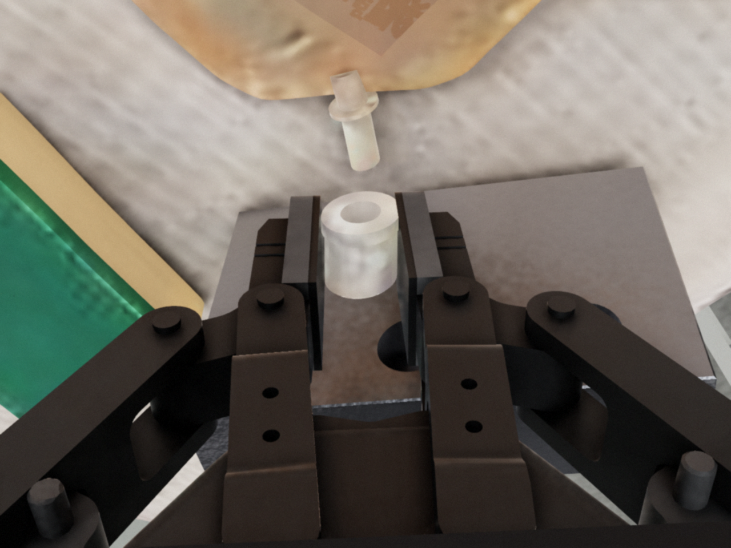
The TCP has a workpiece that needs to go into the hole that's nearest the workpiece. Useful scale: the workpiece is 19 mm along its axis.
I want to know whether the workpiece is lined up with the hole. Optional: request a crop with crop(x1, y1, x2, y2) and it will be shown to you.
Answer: crop(240, 160, 540, 460)
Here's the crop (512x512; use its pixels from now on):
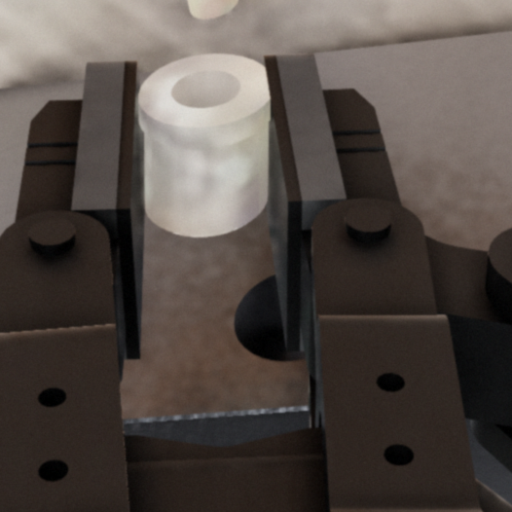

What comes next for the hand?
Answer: Swing the workpiece's tail end 11 deg to the left and 5 deg nearer to the camera, pivoting on its leading end. Shift the workpiece 9 mm to the right and 2 mm further from the camera. Then slide it straight in.

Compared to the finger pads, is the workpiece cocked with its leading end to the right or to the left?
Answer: Left

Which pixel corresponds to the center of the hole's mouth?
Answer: (294, 313)

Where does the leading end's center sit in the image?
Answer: (203, 208)

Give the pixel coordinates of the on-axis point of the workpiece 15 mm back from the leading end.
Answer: (204, 111)

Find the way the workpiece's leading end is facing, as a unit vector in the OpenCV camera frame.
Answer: [-0.01, 0.83, 0.55]

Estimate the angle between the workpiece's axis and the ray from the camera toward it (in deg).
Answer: 56 deg

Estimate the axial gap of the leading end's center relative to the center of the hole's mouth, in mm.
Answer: 25 mm

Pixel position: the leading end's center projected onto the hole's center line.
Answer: (268, 184)

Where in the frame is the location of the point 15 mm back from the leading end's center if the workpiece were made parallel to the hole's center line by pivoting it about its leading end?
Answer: (182, 119)

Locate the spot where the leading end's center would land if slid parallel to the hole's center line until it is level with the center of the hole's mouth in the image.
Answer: (234, 336)
